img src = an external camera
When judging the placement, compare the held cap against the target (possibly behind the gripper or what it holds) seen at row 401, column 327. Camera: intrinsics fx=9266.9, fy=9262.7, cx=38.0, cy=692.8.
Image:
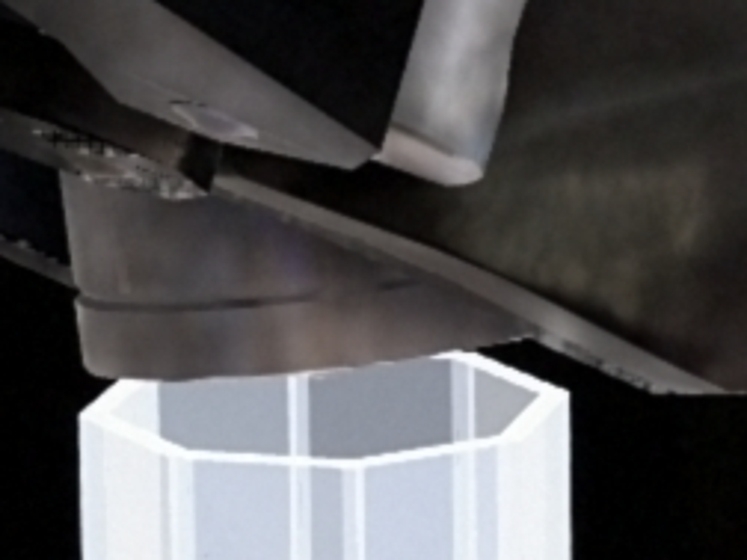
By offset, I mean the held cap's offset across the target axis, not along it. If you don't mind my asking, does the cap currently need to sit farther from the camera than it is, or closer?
closer
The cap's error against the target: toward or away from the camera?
Away
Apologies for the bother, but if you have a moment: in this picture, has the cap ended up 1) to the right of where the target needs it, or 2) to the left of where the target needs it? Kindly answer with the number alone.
1
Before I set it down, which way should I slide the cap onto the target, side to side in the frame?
Left
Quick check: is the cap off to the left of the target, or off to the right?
It's off to the right.
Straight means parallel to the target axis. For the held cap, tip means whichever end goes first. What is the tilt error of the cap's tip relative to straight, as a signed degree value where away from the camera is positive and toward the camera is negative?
-7°
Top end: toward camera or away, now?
away
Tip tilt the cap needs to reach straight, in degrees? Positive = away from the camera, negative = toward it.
+7°
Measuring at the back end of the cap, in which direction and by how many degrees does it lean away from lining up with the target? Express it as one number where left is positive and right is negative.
+8°
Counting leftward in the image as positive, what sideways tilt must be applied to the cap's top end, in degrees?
-8°
